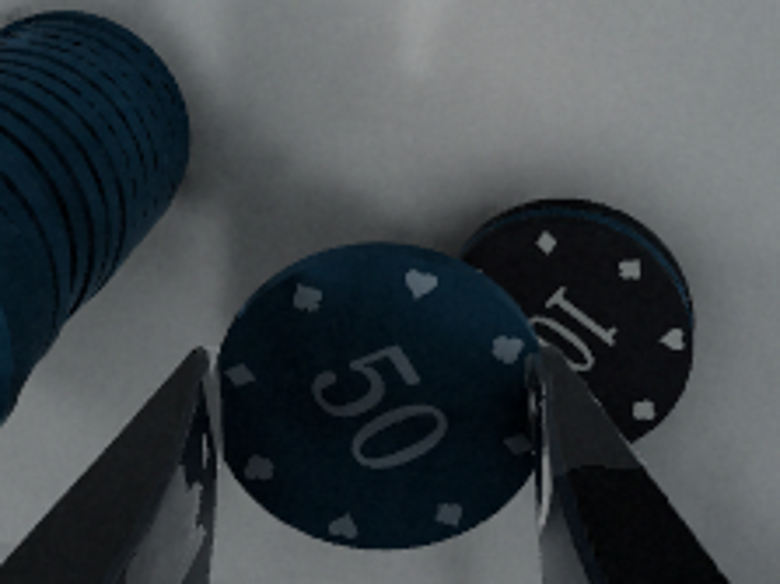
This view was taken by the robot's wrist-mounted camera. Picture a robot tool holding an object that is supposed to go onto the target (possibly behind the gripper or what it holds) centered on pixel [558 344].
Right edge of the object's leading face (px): (546, 411)

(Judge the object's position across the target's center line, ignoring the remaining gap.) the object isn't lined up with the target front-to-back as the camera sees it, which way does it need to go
back, away from the camera

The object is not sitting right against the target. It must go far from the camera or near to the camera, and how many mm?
Far from the camera, by 7.9 mm.
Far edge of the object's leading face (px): (364, 530)
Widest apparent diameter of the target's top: 265 px
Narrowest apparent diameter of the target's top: 232 px
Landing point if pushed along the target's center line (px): (422, 269)
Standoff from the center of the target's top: 30.4 mm

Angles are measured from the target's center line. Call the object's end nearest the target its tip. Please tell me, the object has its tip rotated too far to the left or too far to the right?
Too far to the left.

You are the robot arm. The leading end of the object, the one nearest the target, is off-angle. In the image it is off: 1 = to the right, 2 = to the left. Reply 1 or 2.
2
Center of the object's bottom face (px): (382, 393)
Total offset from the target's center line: 22.8 mm
